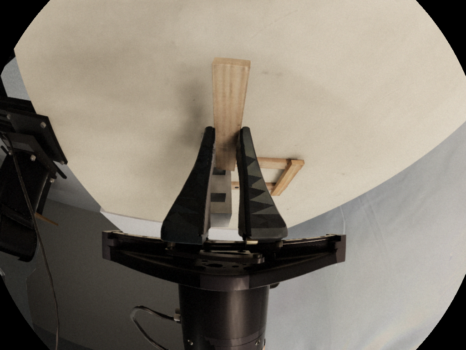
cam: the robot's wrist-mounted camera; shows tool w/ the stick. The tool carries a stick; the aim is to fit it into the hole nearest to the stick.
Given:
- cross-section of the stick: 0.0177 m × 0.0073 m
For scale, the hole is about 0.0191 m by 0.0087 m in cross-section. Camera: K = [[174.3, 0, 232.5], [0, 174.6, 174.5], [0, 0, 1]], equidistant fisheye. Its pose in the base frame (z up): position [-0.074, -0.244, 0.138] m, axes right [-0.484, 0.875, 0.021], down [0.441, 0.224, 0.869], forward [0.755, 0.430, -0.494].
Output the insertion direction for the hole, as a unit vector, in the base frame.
[0.91, 0.41, 0.00]
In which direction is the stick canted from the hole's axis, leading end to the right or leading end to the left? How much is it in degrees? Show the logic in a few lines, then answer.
Leading end at (225, 167)
50 mm back along its center line: (227, 135)
If it were straight, that would be at (229, 130)
The difference has a component of 1.8 px to the left
At about 1.38 px/mm, that's 1.8 / 1.38 = 1.3 mm
Its back end leans asin(1.3 / 50) = 1° that way, so its leading end points to the right
Answer: Right, 1 deg
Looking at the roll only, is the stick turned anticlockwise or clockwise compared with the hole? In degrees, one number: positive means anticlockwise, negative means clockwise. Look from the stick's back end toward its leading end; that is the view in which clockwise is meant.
-8
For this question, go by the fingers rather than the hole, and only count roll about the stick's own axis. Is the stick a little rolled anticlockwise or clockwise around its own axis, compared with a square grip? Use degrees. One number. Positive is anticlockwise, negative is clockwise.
-6
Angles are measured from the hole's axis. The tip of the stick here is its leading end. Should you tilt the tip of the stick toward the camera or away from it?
toward
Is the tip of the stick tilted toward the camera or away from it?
away
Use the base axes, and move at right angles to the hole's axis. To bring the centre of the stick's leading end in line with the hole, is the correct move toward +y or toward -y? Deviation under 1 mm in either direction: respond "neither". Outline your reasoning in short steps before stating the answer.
Move to the right ≈ -9.1 mm, along [-0.41, 0.91, 0.03]
Move further from the camera ≈ -3.1 mm, along [-0.01, 0.03, -1.00]
y: -9.1 × 0.91 + -3.1 × 0.03 = -8.4 mm
Answer: -y
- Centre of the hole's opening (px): (216, 171)
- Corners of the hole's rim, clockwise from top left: (206, 167), (226, 167), (226, 175), (206, 174)
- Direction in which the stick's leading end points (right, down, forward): [-0.06, 0.41, 0.91]
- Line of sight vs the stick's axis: 27 deg
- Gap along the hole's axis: 3.4 mm
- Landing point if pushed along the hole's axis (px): (225, 168)
